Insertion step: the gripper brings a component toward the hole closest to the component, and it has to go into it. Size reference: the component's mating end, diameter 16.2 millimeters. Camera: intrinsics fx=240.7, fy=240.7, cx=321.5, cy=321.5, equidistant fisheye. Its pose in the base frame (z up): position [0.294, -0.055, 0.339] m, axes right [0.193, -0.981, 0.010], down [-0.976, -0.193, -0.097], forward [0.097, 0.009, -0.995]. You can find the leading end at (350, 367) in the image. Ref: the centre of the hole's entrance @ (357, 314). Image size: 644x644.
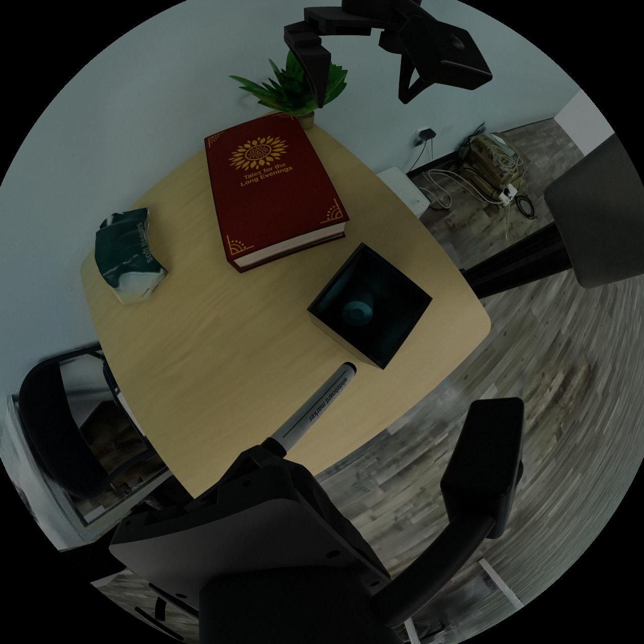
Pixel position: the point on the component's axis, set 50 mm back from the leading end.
(320, 400)
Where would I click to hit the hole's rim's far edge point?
(356, 319)
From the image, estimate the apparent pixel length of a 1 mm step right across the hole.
0.8
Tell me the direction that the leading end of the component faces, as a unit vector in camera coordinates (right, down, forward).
[0.55, -0.39, 0.74]
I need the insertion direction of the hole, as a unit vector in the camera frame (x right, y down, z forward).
[0.20, -0.60, 0.77]
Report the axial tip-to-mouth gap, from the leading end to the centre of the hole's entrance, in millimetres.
90.7 mm
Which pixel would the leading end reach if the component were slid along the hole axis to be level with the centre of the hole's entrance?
(358, 312)
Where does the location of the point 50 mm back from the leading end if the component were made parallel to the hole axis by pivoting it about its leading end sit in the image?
(342, 412)
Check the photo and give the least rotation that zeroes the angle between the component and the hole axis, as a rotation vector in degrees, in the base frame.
[16, -5, 17]
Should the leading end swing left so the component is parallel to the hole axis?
yes
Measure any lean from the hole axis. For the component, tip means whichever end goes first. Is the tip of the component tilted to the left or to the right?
The tip is tilted to the right.
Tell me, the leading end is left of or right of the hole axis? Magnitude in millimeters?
right, 1.2 mm
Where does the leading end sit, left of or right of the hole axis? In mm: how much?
right, 1.2 mm
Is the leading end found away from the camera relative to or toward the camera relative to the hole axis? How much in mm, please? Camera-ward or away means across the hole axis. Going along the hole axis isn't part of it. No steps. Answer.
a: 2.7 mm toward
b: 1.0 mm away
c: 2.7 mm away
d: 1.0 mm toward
a
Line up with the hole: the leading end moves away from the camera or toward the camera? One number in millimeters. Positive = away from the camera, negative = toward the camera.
2.7
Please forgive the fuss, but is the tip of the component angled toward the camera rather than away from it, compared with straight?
No
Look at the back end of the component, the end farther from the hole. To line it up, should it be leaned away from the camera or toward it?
Away
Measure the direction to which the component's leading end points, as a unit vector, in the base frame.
[0.56, -0.46, -0.69]
